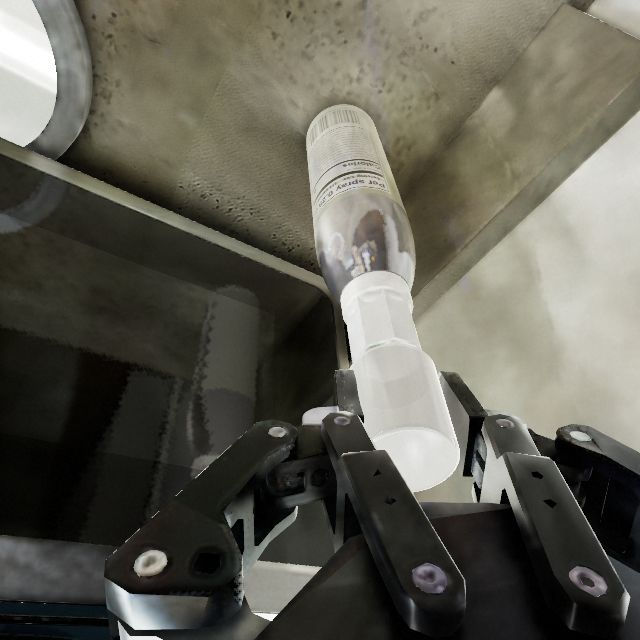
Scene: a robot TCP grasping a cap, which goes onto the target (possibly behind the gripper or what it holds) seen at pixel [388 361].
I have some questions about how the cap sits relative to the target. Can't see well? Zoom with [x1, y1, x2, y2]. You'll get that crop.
[250, 260, 500, 510]
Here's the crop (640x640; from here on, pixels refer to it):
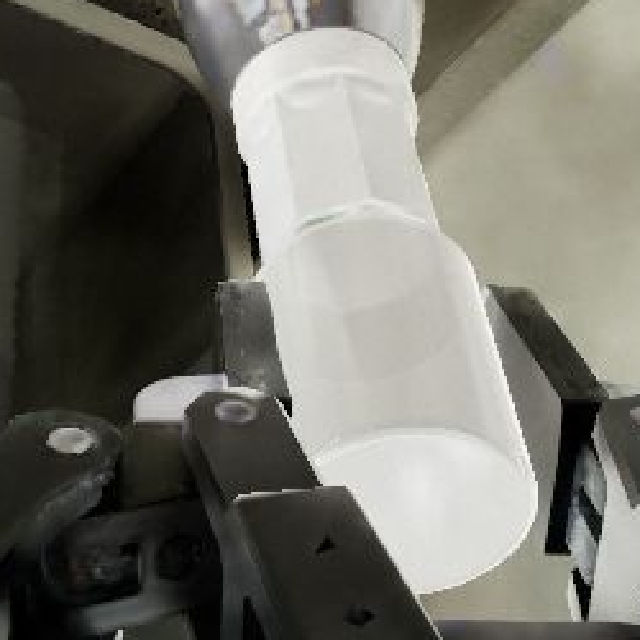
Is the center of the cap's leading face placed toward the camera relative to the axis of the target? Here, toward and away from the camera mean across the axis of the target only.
No
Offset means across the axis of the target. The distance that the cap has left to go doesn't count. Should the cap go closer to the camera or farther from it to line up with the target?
Closer
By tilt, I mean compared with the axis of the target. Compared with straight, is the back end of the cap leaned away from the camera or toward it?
Toward the camera
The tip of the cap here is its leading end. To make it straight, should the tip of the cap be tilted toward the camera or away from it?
The tip should be tilted 13° toward the camera.
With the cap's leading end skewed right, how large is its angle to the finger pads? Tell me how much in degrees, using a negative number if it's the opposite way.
0
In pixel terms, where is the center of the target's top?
(354,259)
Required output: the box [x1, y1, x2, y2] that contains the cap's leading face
[249, 213, 476, 386]
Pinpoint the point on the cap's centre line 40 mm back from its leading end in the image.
(405,513)
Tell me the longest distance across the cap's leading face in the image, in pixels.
229 px
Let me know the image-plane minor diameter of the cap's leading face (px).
171 px
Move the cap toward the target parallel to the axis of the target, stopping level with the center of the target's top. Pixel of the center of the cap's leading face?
(353,265)
